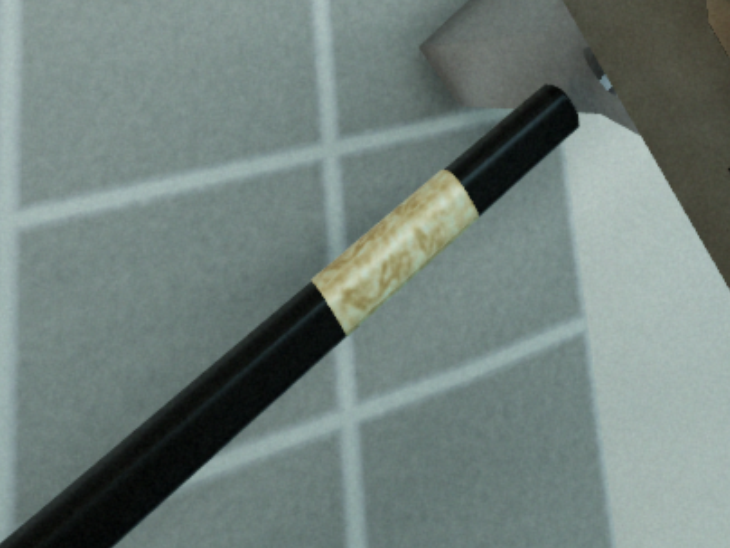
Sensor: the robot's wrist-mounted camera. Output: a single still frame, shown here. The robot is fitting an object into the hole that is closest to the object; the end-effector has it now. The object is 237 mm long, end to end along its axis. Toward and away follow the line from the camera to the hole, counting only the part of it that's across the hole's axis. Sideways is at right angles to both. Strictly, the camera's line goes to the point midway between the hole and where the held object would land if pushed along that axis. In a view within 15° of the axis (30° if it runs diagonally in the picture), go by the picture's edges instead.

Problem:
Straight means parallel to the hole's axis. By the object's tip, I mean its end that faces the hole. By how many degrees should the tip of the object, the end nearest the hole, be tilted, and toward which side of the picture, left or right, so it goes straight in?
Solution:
7° to the left
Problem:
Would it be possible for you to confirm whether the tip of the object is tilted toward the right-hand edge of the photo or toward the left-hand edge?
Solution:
It is tilted toward the right-hand edge.
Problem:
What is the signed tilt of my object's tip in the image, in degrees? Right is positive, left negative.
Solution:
7°
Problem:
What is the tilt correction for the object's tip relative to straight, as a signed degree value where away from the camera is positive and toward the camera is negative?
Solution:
+5°
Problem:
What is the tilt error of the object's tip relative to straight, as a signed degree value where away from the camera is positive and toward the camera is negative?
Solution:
-5°
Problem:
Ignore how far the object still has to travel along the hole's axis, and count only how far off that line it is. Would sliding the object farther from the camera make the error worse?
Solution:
Yes
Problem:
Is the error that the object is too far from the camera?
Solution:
Yes
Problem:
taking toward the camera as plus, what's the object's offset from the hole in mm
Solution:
-8.9 mm
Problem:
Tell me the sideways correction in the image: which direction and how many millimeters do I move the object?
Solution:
Right, 2.4 mm
